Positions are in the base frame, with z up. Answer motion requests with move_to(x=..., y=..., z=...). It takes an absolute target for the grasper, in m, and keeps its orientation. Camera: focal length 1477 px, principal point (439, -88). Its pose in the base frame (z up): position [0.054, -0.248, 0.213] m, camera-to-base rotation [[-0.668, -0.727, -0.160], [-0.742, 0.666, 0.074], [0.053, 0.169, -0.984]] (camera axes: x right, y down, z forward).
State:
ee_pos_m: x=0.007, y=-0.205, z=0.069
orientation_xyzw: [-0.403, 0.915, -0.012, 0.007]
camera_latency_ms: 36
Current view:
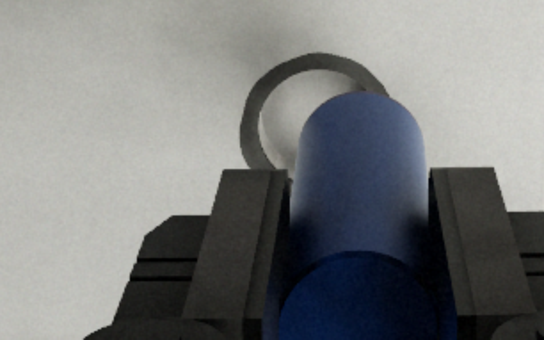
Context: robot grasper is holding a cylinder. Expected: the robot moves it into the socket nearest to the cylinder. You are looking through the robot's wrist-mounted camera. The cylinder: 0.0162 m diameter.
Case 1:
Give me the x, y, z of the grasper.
x=0.007, y=-0.205, z=0.069
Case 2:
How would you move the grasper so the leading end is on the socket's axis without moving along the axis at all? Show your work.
Now at x=0.007, y=-0.205, z=0.069
Move by x=0.002, y=0.006, z=0.000
x: 0.007 + 0.002 = 0.009
y: -0.205 + 0.006 = -0.199
z: 0.069 + 0.000 = 0.069
Final answer: move_to(x=0.009, y=-0.199, z=0.069)
